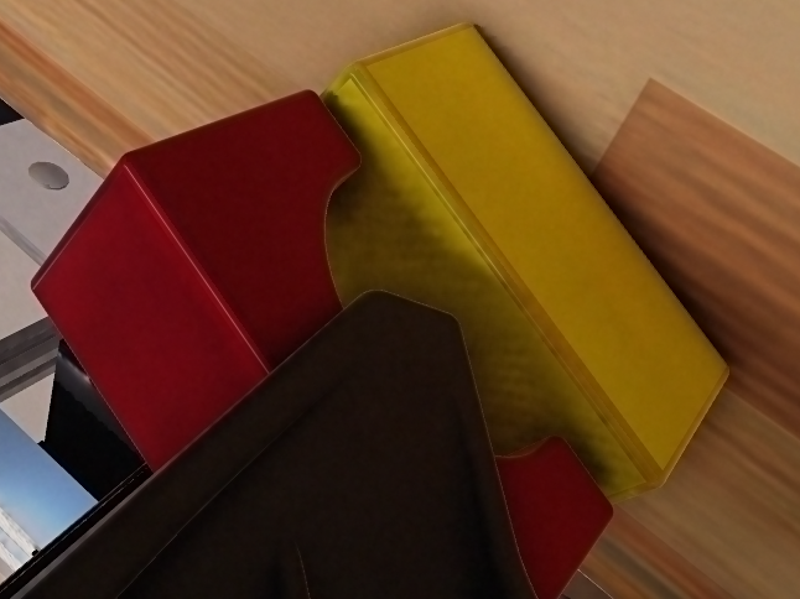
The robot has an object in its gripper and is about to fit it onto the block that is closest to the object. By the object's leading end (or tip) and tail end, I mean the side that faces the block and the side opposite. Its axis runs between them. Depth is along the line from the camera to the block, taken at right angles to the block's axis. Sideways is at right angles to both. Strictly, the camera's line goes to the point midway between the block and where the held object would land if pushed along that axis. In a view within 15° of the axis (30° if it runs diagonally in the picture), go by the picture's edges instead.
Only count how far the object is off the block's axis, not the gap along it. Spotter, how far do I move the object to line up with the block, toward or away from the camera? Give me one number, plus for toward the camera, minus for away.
+6 mm
